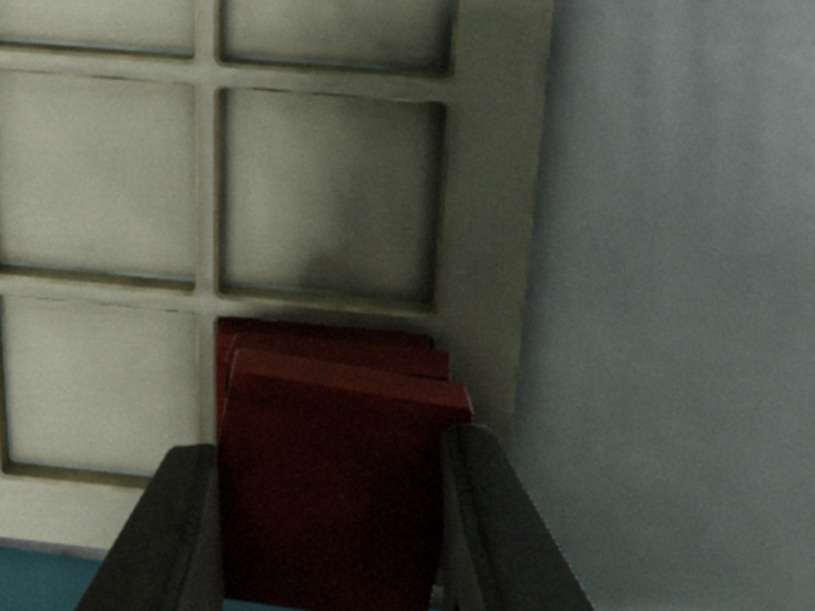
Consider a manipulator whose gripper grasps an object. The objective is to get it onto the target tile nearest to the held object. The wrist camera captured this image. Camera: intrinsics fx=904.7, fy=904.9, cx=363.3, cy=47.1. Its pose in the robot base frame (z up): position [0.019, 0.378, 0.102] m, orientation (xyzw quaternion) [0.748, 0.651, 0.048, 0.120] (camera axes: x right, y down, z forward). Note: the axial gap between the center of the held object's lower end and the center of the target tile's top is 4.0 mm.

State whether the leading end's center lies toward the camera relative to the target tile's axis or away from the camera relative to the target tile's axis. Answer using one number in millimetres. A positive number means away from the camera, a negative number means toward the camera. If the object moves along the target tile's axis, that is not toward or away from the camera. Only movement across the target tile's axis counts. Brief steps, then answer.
Leading end at (330, 472), target tile at (332, 464)
Gap along the axis ≈ 4.0 mm
Pushed straight on, it lands at (334, 447)
Its miss has a component of 17.2 px toward the camera
Scale that way ≈ 7.54 px/mm
Offset = 17.2 / 7.54 = 2.3 mm
Final answer: -2.3
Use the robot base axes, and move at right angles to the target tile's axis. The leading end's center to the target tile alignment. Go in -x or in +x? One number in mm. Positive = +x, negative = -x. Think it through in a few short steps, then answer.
Move right ≈ 0.0 mm, along [0.30, 0.95, 0.00]
Move away from the camera ≈ 2.3 mm, along [0.95, -0.30, 0.00]
x: 0.0 × 0.3 + 2.3 × 0.95 = 2.2 mm
Final answer: +2.2
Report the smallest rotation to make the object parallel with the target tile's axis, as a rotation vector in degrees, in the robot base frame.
[8, 5, 0]
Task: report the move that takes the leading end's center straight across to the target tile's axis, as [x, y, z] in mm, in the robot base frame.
[2.2, -0.6, 0.0]
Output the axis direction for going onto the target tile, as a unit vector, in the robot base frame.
[0.00, 0.00, -1.00]
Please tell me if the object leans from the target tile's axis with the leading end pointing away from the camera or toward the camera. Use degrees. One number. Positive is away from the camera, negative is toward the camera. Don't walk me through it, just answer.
+7
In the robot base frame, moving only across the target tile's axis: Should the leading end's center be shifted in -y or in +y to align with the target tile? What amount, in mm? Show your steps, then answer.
Move right ≈ 0.0 mm, along [0.30, 0.95, 0.00]
Move away from the camera ≈ 2.3 mm, along [0.95, -0.30, 0.00]
y: 0.0 × 0.95 + 2.3 × -0.3 = -0.7 mm
Final answer: -y, 0.7 mm
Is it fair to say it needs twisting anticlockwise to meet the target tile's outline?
Yes
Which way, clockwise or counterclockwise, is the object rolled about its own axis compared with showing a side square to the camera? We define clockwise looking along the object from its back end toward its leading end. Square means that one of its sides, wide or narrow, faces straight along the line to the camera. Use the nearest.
Clockwise
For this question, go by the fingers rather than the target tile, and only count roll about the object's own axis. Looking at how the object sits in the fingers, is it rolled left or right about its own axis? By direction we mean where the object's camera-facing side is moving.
Right
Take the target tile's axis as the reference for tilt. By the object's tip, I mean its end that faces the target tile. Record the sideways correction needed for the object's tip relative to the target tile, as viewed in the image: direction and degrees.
Right, 6°
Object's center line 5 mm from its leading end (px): (330, 501)
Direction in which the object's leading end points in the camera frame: [-0.04, -0.14, 0.99]
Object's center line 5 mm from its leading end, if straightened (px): (324, 505)
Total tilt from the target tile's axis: 10°
